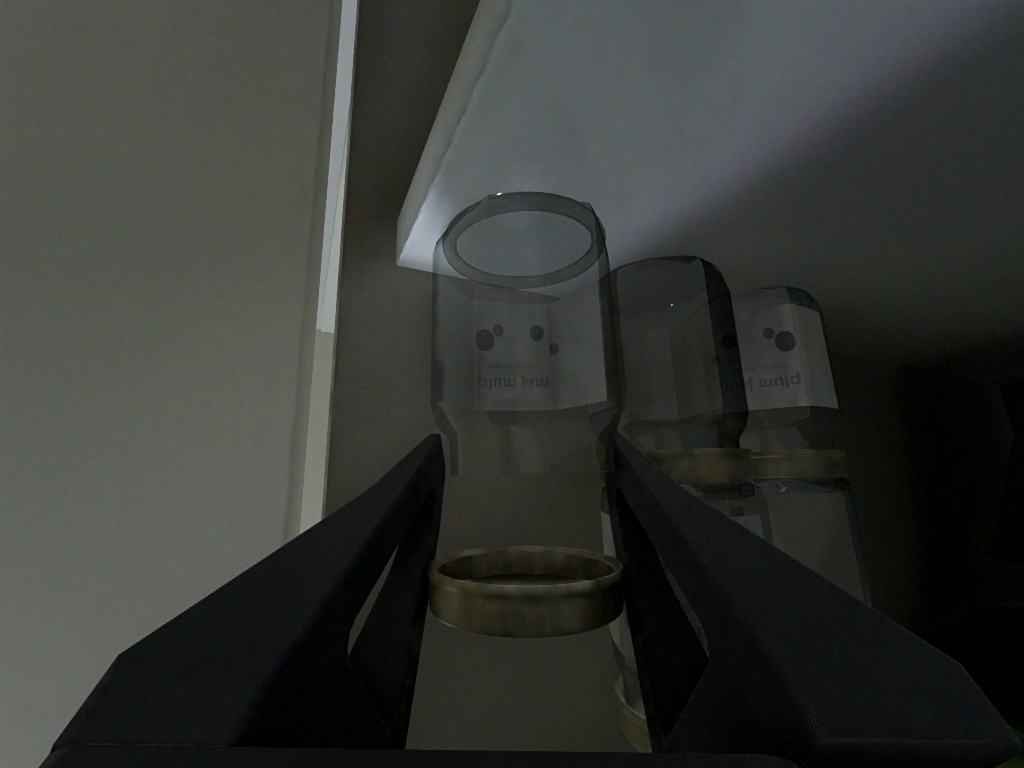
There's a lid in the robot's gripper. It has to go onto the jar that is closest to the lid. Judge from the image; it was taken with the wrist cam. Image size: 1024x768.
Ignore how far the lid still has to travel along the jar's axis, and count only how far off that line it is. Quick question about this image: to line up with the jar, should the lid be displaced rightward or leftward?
It should be displaced rightward.
